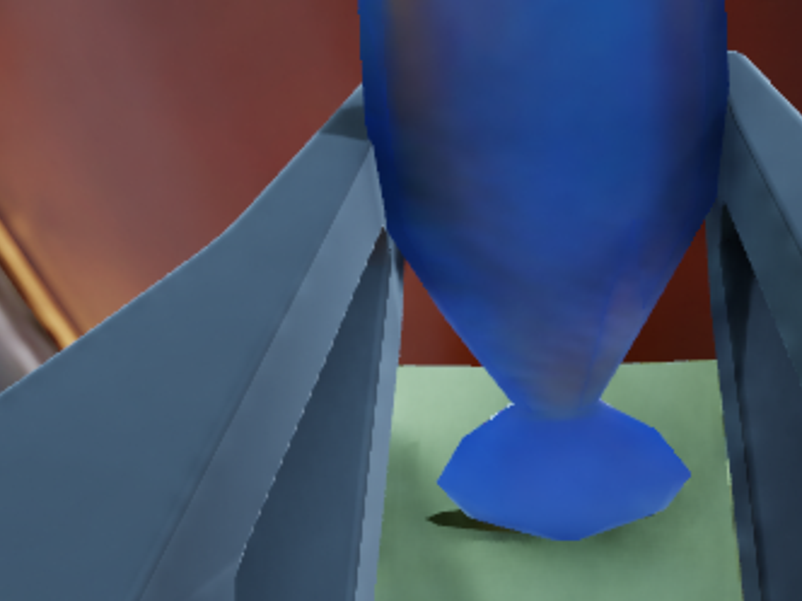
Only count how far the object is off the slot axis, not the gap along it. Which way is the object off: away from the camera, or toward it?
toward
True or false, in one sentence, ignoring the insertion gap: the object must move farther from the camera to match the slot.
True, it must move farther from the camera.
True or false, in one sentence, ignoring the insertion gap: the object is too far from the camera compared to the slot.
False, it is not too far from the camera.
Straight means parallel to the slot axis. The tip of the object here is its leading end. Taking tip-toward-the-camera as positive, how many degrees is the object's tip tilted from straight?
-1.7 degrees
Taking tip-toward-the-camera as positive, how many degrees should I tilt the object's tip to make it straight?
1.7 degrees
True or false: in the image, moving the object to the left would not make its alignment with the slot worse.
True
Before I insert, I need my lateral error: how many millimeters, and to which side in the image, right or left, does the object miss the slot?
3.0 mm, right
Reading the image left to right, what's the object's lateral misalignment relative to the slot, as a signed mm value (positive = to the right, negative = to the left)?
+3.0 mm
